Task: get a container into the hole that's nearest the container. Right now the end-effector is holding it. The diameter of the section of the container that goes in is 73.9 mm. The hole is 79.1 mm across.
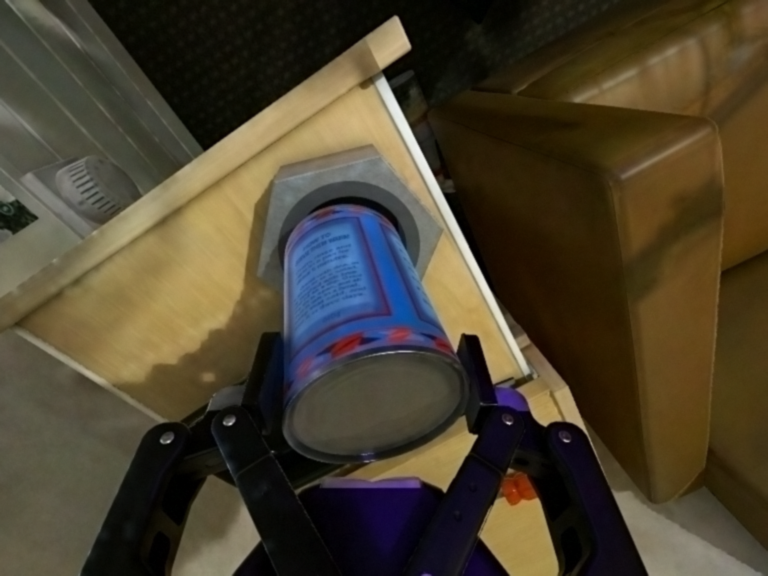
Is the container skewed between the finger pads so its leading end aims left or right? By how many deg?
11 degrees left
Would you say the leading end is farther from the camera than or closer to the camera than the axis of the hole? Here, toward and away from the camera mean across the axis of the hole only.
closer
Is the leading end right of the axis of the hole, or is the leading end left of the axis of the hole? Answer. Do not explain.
left
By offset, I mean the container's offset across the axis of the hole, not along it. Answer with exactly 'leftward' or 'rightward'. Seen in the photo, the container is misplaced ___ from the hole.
leftward
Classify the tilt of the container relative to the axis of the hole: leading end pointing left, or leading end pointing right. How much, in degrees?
3 degrees left
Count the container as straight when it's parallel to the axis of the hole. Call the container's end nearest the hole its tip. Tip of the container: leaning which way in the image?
Left
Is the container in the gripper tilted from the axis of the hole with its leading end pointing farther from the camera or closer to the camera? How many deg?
8 degrees closer
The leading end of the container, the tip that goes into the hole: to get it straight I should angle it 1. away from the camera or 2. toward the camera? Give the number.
1
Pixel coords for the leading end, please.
(344, 257)
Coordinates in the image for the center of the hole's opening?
(351, 252)
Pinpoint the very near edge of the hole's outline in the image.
(342, 196)
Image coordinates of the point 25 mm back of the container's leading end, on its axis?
(350, 281)
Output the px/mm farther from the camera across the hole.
1.3
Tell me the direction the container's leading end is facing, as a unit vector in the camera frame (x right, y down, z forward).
[-0.21, -0.62, 0.76]
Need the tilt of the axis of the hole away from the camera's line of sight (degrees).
25
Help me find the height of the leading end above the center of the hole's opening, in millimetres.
21.5
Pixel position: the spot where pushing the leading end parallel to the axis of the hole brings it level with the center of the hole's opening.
(342, 243)
